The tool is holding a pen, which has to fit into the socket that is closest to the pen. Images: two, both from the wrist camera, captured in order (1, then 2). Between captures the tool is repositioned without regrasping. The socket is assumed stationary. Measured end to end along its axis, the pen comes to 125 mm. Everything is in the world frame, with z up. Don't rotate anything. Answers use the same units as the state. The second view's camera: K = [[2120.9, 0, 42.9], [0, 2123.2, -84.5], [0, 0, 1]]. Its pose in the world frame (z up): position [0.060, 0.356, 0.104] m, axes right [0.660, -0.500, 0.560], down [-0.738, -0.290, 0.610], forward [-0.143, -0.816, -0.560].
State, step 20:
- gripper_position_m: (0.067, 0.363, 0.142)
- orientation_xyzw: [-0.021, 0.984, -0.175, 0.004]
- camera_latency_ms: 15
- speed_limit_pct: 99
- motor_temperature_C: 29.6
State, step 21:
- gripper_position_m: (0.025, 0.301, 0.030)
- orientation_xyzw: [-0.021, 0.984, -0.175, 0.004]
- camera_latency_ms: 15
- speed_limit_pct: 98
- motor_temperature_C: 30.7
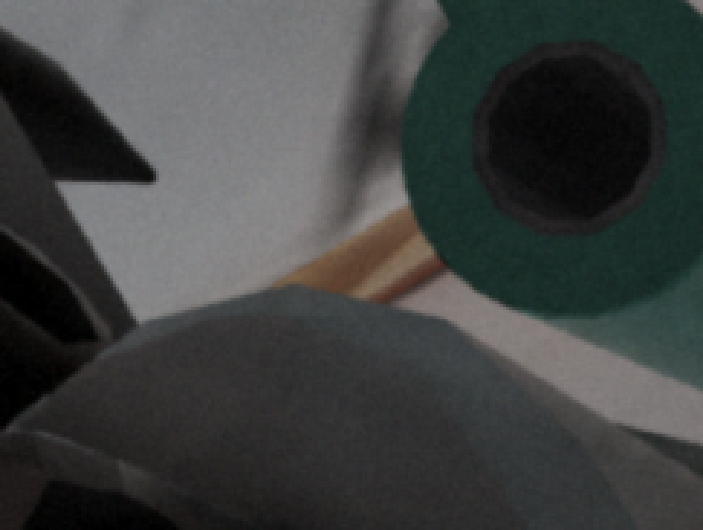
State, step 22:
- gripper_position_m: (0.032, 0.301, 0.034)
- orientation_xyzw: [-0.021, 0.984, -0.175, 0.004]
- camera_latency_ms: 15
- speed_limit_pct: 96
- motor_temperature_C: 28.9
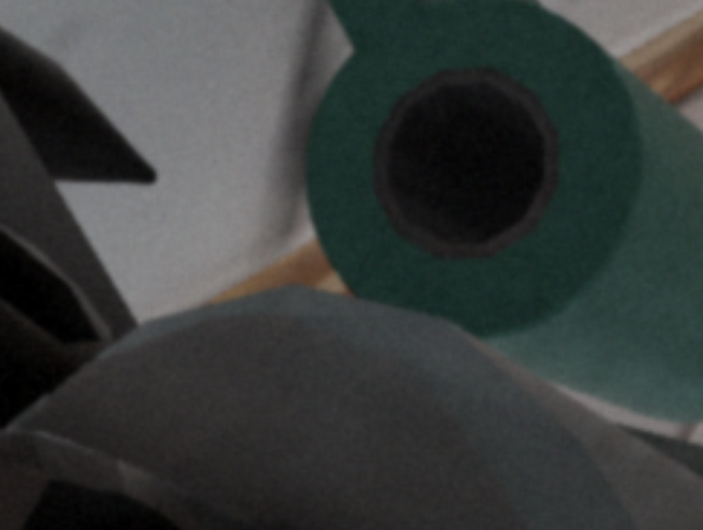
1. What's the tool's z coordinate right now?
0.034

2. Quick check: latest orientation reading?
[-0.021, 0.984, -0.175, 0.004]

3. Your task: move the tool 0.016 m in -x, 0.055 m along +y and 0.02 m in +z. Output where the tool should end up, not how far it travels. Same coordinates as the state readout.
(0.016, 0.356, 0.054)

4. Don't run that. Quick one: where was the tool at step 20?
(0.067, 0.363, 0.142)
